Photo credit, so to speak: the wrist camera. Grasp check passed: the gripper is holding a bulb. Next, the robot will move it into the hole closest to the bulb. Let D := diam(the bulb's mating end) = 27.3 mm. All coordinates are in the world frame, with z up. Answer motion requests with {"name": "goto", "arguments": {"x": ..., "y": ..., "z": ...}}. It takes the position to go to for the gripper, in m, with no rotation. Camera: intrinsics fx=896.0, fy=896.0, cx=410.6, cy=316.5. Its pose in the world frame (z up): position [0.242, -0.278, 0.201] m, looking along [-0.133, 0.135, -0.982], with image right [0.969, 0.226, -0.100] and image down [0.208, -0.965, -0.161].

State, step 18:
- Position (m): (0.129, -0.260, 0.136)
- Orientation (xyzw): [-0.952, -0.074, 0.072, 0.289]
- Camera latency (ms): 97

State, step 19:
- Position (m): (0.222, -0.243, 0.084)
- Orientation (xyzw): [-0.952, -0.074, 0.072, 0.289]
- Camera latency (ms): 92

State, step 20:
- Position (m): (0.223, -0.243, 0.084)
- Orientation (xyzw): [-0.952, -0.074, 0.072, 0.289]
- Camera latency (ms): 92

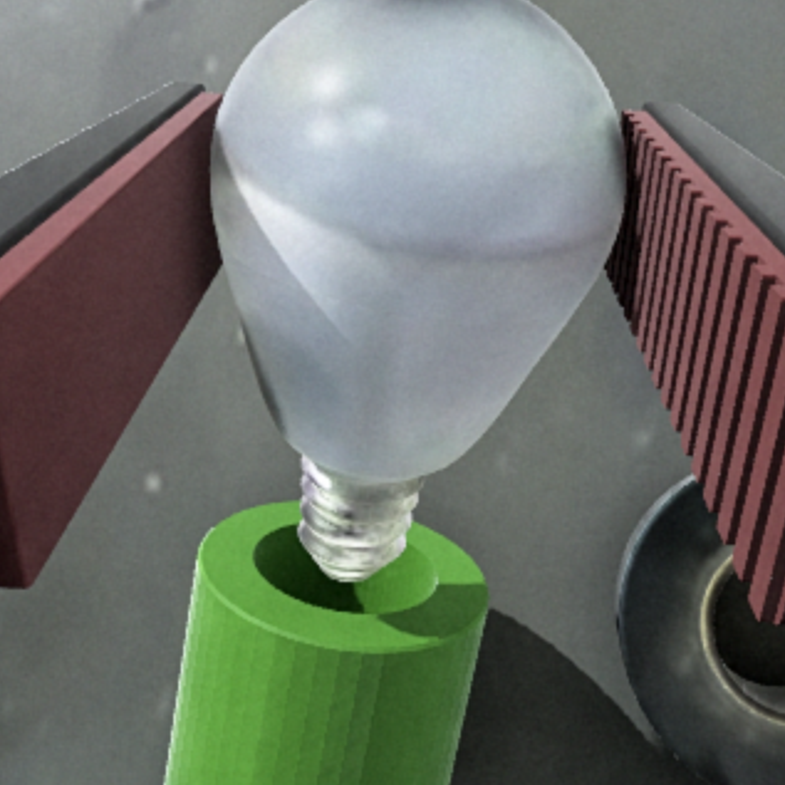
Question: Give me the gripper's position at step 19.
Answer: (0.222, -0.243, 0.084)
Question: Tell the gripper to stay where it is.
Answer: {"name": "goto", "arguments": {"x": 0.223, "y": -0.243, "z": 0.084}}
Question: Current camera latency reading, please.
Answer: 92 ms
